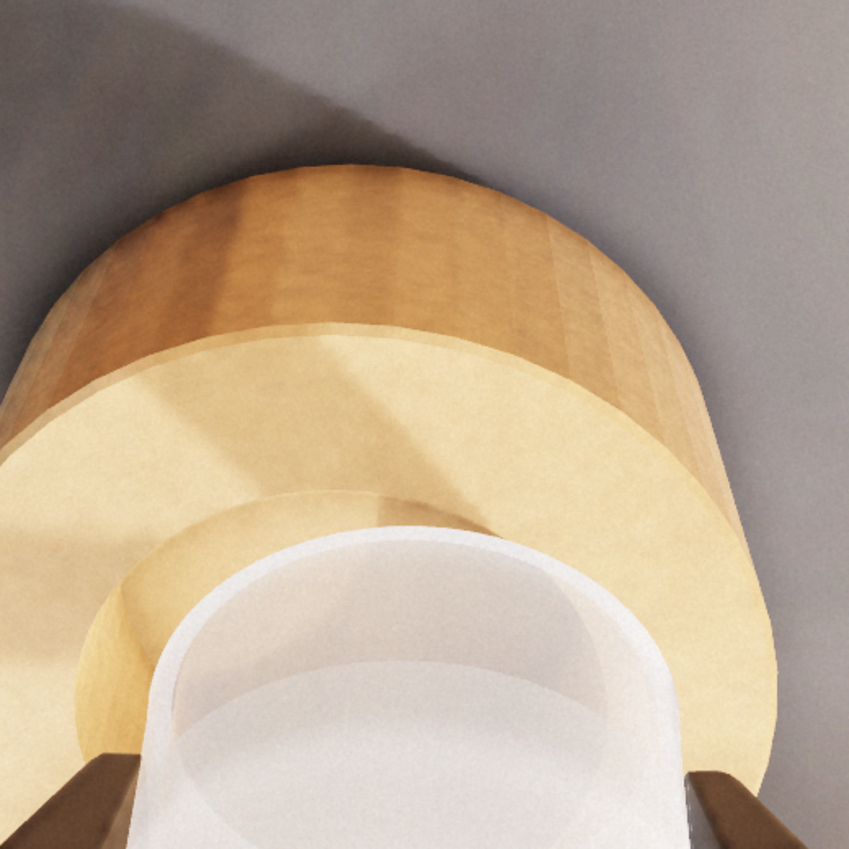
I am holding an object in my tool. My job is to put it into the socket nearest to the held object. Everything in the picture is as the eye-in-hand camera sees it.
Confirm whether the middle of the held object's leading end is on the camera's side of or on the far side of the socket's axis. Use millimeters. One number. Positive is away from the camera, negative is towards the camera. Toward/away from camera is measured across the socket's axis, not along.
-7.4
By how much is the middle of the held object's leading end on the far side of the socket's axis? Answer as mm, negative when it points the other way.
-7.4
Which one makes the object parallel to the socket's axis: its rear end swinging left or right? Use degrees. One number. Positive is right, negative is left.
0
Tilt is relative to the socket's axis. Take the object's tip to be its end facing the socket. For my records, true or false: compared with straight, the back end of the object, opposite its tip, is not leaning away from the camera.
False
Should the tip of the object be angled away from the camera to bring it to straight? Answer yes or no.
yes
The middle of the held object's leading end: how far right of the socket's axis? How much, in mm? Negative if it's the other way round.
5.1
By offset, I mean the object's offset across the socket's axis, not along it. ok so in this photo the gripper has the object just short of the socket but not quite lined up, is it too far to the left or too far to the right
too far to the right
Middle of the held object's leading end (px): (413, 728)
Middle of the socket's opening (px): (341, 721)
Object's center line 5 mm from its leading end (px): (411, 784)
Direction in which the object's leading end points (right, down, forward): [0.02, -0.54, 0.84]
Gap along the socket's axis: 10.0 mm
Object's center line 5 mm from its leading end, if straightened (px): (412, 776)
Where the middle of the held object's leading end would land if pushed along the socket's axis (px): (414, 641)
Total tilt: 8°
